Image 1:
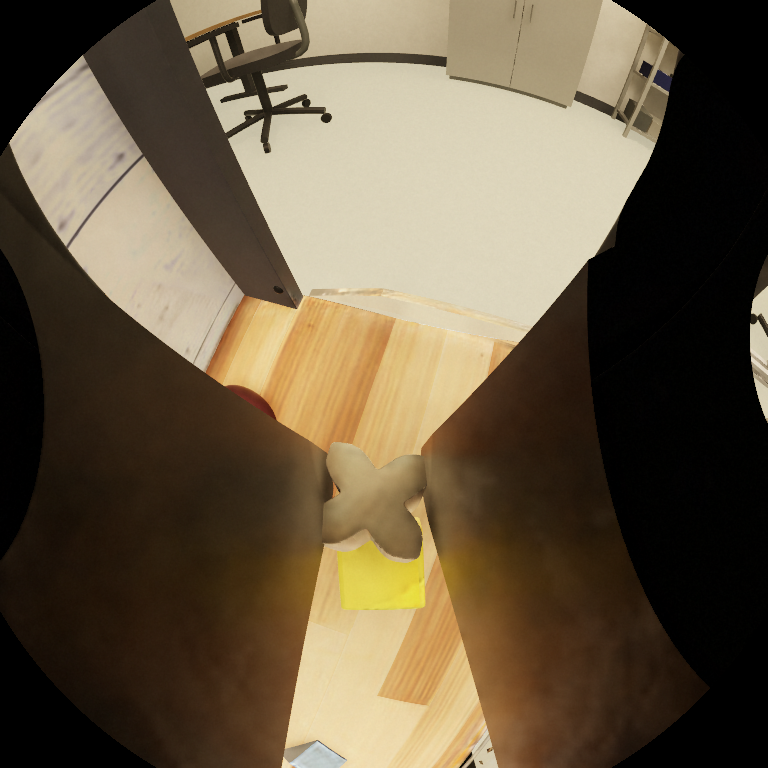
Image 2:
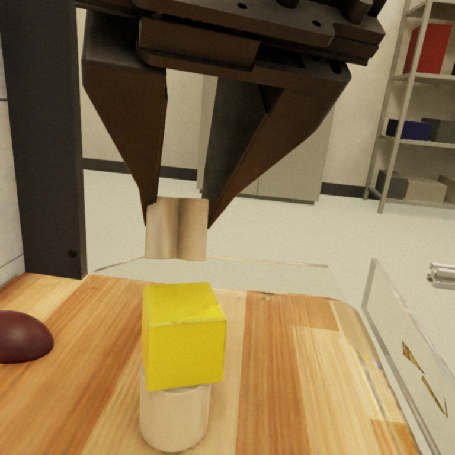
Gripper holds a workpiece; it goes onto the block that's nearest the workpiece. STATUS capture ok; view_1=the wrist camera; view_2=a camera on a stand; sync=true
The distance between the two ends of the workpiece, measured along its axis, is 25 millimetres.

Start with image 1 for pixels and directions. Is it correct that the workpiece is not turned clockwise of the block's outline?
No
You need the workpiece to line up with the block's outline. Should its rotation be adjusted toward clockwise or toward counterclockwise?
It should be adjusted toward counterclockwise.
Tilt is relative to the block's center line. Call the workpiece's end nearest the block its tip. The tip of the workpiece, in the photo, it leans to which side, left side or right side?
left
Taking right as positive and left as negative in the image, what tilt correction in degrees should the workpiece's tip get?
2.3°
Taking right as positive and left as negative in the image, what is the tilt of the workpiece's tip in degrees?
-2.3°
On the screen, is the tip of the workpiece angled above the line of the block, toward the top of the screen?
No
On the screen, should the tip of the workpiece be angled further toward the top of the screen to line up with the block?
Yes
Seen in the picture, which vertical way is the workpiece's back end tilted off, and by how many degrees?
Up, 17.6°
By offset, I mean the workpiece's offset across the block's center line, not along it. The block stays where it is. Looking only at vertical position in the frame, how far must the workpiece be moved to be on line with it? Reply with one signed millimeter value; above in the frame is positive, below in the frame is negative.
-20.1 mm
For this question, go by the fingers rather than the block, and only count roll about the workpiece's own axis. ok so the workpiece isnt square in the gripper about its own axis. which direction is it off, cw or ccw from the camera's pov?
cw
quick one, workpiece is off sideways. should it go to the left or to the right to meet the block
to the right
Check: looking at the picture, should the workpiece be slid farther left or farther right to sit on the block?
Farther right
